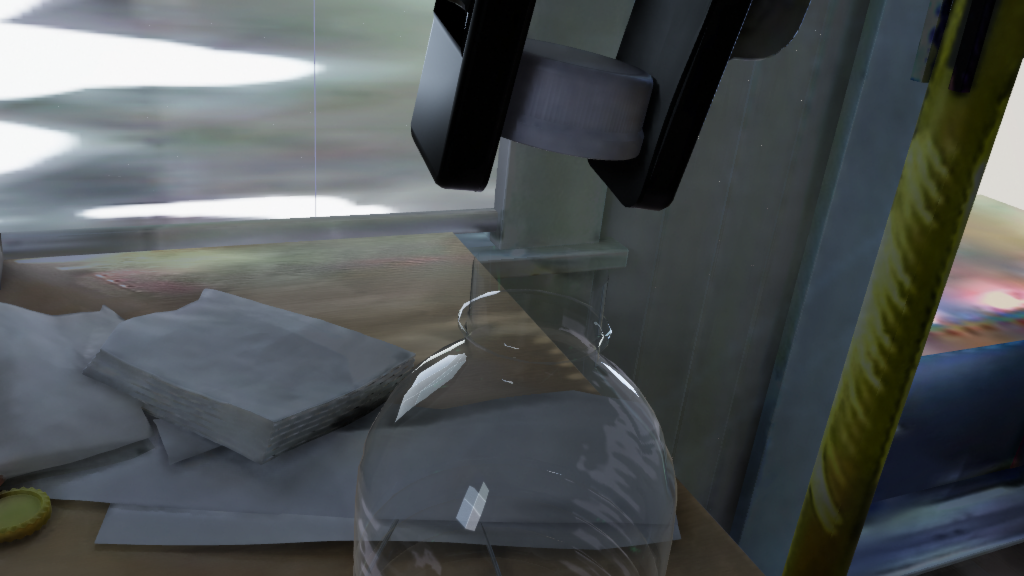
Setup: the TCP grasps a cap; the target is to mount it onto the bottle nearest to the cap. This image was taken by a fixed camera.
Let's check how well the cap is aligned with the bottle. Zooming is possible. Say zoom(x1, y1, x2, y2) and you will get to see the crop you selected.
zoom(220, 30, 760, 570)
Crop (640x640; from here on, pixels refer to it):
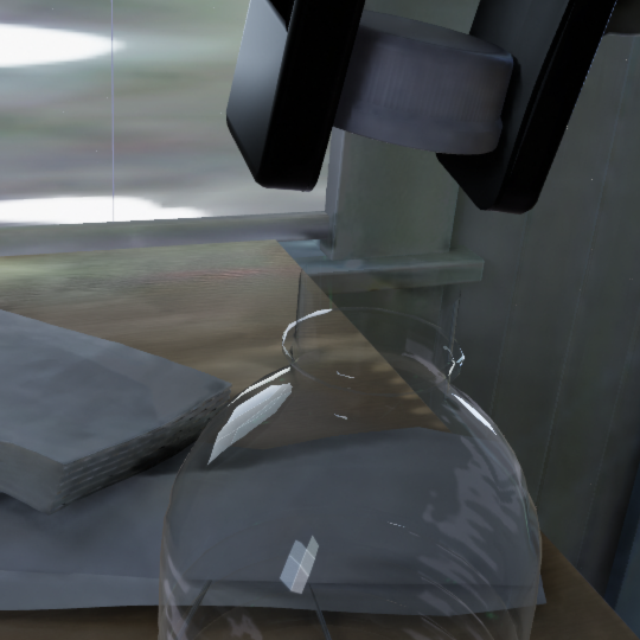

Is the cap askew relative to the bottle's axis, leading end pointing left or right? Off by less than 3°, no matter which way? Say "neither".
Left

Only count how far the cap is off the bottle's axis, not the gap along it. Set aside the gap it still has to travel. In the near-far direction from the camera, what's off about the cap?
It's too near the camera.

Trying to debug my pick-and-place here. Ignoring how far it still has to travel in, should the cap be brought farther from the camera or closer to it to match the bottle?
Farther

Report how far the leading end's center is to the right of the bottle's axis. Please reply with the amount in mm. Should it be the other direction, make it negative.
-1

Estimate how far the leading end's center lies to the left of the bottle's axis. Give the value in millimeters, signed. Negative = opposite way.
+1

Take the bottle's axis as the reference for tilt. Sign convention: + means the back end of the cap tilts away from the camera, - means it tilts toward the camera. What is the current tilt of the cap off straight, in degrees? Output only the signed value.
+2

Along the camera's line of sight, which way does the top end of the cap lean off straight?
Away from the camera
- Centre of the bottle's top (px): (374, 341)
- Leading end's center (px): (393, 121)
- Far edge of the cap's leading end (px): (395, 101)
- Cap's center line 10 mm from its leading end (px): (411, 46)
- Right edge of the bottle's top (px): (466, 351)
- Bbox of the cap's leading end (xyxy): [289, 91, 496, 155]
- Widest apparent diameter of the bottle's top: 183 px
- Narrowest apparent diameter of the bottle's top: 81 px
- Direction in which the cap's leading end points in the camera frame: [-0.21, 0.90, 0.38]
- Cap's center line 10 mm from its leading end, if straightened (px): (402, 44)
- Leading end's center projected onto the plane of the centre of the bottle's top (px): (368, 346)
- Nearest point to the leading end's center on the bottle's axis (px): (399, 118)
